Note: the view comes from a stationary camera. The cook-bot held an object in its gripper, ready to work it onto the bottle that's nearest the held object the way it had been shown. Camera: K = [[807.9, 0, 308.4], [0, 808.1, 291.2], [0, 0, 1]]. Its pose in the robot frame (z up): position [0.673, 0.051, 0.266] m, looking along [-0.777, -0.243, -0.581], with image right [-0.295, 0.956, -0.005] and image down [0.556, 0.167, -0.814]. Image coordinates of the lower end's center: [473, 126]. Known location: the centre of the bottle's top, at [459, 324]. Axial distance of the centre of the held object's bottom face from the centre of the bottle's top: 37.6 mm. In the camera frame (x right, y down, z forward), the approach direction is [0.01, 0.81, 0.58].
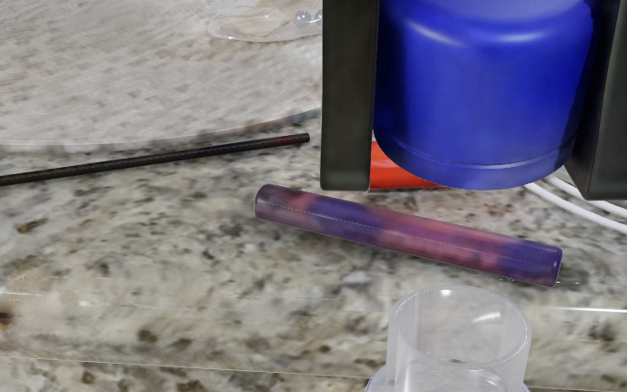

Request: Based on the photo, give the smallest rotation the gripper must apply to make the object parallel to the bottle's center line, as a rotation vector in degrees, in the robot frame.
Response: [2, -11, 0]

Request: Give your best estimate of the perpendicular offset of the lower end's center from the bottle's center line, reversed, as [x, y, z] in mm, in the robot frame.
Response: [0.1, 1.8, 0.0]

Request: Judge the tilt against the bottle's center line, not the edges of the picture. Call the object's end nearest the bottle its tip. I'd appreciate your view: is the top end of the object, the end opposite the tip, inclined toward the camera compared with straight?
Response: Yes

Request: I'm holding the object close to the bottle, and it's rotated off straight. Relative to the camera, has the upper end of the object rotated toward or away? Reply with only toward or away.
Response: toward
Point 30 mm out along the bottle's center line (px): [479, 173]
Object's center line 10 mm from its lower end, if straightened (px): [481, 62]

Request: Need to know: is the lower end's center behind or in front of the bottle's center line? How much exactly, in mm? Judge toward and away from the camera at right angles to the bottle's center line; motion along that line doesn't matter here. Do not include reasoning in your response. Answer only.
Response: 0 mm
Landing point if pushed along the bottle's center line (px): [449, 322]

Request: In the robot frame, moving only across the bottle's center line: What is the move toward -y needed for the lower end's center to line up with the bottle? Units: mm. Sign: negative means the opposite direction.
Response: -2
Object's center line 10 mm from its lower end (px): [481, 68]
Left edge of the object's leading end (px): [373, 117]
